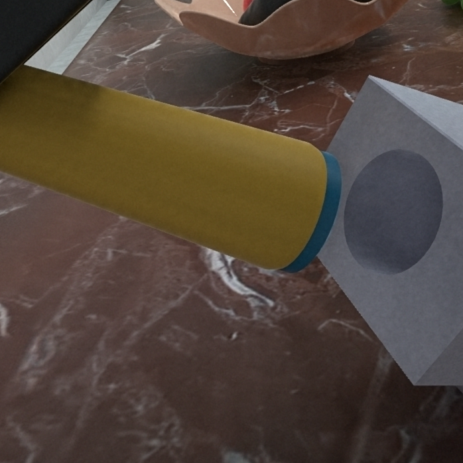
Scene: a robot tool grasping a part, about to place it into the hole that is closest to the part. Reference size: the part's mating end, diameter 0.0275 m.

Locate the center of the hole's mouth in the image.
(388, 212)

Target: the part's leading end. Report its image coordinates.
(309, 214)

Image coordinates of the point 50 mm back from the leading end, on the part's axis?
(79, 140)

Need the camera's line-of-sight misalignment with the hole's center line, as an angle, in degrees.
44°

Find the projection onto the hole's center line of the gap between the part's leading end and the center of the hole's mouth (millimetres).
21 mm

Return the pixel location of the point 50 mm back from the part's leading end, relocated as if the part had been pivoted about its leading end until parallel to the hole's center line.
(83, 176)

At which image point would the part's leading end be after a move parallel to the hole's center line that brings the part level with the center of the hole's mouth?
(383, 226)

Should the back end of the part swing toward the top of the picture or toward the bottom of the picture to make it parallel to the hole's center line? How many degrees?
down, 7°

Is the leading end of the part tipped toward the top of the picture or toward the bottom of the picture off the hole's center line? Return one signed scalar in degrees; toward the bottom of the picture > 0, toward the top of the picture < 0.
7

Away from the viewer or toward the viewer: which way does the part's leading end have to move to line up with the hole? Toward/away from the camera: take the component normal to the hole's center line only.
toward

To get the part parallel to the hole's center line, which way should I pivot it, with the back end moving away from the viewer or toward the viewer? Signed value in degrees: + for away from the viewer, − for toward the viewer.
-13

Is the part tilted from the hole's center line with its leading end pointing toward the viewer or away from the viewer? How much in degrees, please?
toward, 13°

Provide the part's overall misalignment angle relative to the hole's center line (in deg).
15°
